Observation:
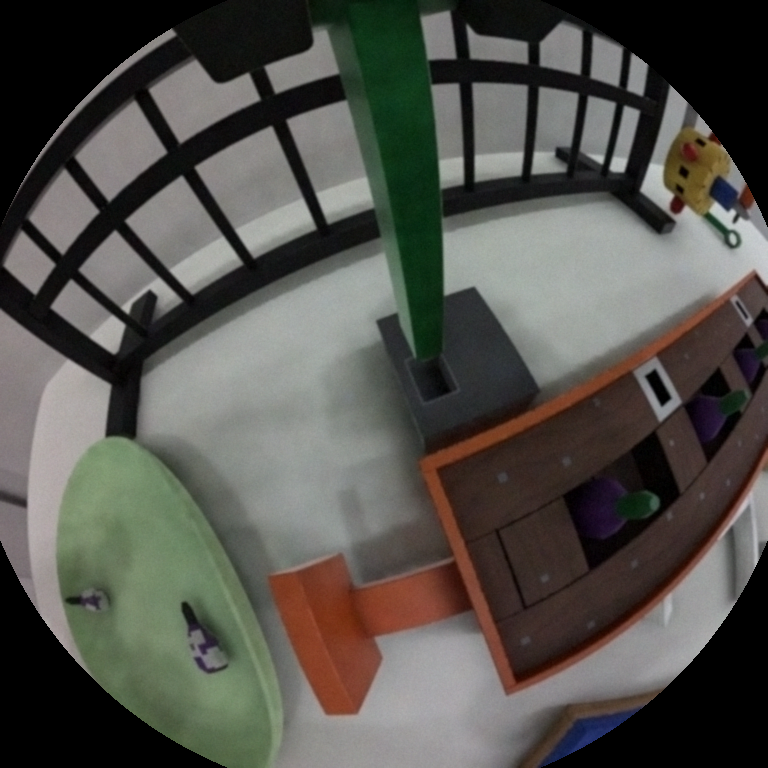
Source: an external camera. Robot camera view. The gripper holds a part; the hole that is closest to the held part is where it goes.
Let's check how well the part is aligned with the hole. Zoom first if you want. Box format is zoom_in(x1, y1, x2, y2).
zoom_in(270, 190, 560, 480)
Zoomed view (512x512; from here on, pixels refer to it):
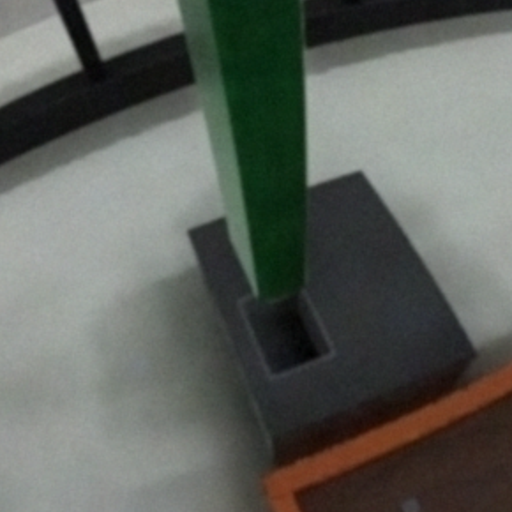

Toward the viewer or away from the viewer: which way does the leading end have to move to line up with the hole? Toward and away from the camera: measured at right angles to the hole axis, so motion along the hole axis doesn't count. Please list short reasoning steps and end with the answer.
Leading end at (269, 282), hole at (285, 326)
Gap along the axis ≈ 20.9 mm
Pushed straight in, it lands at (277, 347)
Its miss has a component of 20.5 px toward the viewer
Scale that way ≈ 5.5 px/mm
Offset = 20.5 / 5.5 = 3.7 mm
Answer: Away

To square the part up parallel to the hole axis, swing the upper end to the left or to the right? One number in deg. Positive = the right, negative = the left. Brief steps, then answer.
Leading end at (269, 282)
30 mm back along its center line: (246, 89)
If it were straight, that would be at (244, 91)
The difference has a component of 2.8 px to the right
At about 12.6 px/mm, that's 2.8 / 12.6 = 0.2 mm
Its upper end leans asin(0.2 / 30) = 0° that way
Answer: 0

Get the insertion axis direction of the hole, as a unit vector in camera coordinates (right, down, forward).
[0.18, 0.41, 0.90]

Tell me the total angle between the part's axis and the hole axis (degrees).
1°

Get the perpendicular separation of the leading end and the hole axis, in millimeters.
4.1 mm
